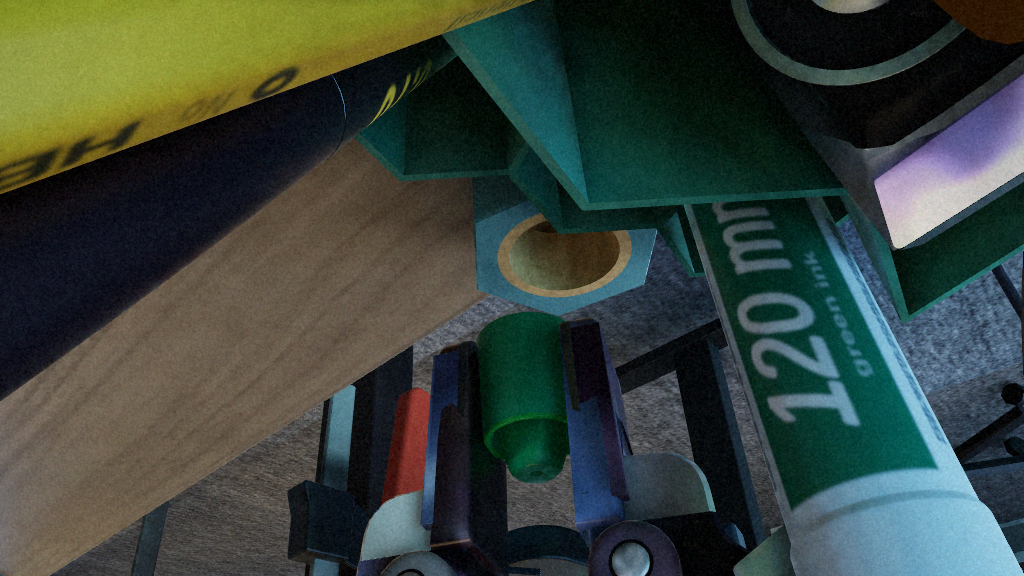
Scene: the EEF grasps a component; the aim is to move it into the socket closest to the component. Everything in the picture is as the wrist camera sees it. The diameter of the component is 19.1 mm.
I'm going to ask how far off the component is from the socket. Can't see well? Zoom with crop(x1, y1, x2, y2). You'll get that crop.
crop(380, 80, 790, 490)
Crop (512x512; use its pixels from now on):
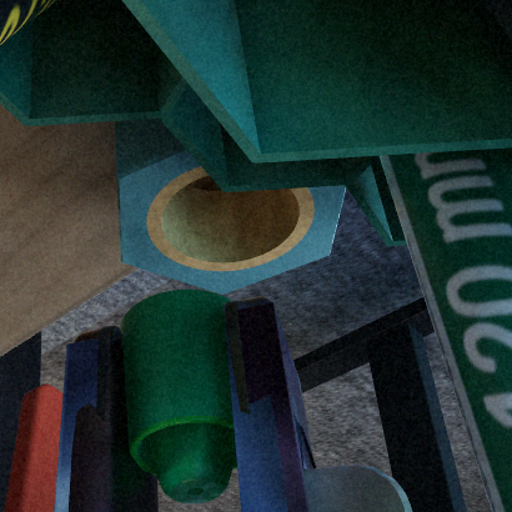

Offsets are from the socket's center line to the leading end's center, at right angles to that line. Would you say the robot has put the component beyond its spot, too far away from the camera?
Yes

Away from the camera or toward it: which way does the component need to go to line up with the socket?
toward
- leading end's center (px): (182, 326)
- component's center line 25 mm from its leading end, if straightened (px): (195, 480)

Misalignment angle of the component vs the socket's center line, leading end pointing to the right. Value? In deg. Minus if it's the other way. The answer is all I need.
0

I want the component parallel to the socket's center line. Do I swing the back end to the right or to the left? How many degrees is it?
0°
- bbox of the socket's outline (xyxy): [161, 171, 299, 262]
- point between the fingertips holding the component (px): (186, 348)
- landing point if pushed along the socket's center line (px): (177, 257)
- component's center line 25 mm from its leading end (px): (194, 479)
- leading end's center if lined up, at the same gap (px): (239, 290)

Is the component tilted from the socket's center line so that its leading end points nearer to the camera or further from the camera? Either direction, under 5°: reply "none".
none

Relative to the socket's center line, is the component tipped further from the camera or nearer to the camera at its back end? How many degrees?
nearer, 1°
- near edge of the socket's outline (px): (227, 171)
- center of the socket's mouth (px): (230, 219)
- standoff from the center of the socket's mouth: 14 mm
